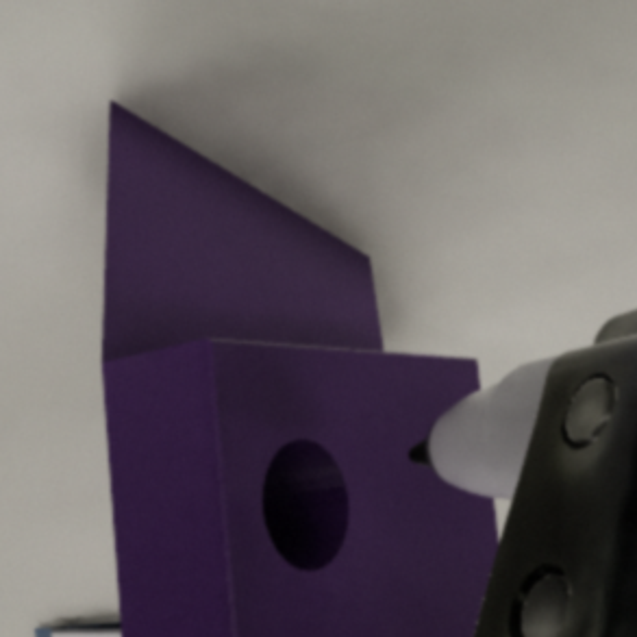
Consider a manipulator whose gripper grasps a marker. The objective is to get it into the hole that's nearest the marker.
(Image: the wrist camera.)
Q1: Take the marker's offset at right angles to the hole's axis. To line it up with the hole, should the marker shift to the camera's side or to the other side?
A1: the camera's side
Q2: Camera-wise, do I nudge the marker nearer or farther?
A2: nearer
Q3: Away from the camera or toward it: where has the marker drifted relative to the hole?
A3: Away from it
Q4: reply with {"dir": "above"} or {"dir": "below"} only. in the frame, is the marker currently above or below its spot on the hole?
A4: {"dir": "above"}
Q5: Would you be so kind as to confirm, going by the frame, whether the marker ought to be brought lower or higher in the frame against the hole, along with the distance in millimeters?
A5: Lower, 4.2 mm
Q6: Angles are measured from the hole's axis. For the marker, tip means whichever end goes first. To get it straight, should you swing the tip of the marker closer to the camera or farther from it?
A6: closer
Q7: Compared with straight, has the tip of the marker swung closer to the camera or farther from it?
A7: farther
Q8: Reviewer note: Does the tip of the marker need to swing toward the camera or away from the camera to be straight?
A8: The tip needs to swing 25° toward the camera.
